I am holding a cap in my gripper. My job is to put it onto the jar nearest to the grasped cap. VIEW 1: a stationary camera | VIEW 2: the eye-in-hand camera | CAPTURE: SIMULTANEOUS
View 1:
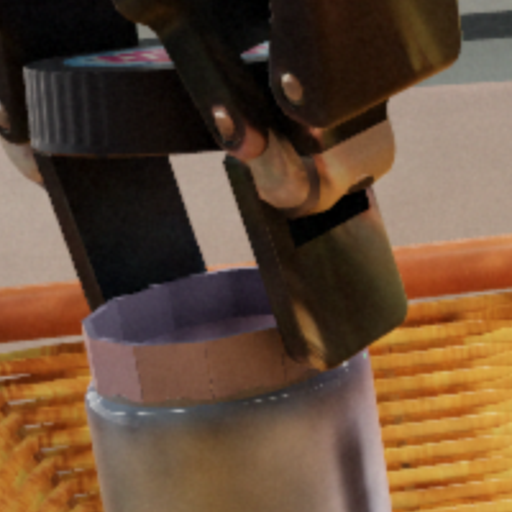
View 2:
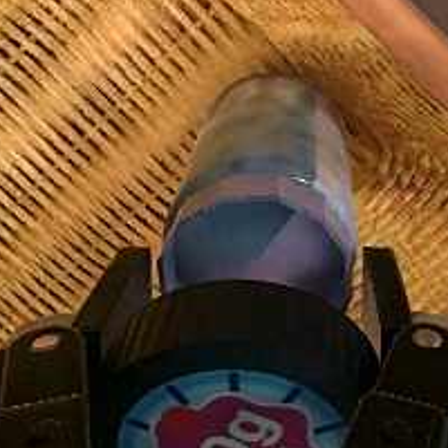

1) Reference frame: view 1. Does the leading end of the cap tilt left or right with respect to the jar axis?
Left
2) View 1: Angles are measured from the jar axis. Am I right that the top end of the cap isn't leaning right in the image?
No
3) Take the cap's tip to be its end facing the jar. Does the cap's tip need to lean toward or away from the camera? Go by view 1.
It needs to lean away from the camera.
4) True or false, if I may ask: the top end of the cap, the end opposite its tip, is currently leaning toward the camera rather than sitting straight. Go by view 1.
False
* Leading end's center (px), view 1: [192, 133]
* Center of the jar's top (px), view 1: [217, 301]
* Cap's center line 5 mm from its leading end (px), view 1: [190, 104]
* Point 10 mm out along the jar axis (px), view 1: [208, 245]
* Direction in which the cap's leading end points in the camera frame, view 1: [0.05, 0.99, 0.15]
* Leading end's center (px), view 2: [243, 386]
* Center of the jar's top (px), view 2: [256, 281]
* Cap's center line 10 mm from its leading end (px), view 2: [237, 435]
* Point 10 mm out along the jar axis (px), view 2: [251, 311]
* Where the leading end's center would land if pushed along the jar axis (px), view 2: [257, 283]
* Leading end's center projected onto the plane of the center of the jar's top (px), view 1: [218, 300]
